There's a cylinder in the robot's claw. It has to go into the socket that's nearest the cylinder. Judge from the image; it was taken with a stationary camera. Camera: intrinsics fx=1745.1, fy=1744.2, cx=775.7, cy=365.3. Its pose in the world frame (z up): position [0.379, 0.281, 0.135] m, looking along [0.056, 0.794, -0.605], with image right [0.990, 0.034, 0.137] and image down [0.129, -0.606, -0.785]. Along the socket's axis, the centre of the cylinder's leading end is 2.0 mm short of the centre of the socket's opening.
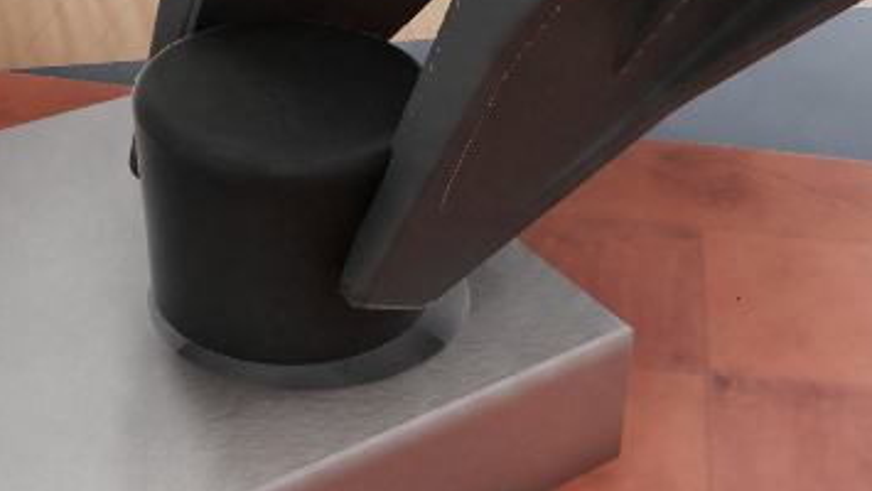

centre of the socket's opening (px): (312, 292)
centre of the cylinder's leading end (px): (295, 283)
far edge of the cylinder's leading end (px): (293, 208)
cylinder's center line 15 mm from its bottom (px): (291, 162)
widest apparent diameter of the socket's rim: 322 px
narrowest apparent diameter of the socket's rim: 183 px
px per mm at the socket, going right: 9.6
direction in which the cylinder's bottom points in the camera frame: [-0.14, 0.78, 0.61]
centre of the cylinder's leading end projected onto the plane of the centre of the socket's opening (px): (296, 298)

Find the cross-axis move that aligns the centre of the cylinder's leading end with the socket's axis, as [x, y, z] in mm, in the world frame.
[1.3, 1.4, 0.0]

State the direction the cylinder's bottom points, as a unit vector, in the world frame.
[0.00, 0.00, -1.00]

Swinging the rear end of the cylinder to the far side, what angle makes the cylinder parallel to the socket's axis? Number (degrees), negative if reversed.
0

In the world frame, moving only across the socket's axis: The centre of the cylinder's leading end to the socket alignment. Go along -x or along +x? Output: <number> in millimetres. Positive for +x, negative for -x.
1.3

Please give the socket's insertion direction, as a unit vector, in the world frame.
[0.00, 0.00, -1.00]

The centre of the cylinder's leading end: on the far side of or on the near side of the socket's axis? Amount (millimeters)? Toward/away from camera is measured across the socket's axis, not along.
1.0 mm to the near side

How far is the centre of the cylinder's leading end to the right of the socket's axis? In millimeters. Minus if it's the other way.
-1.6

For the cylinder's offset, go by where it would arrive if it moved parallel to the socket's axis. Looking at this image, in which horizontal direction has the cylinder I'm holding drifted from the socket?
To the left.
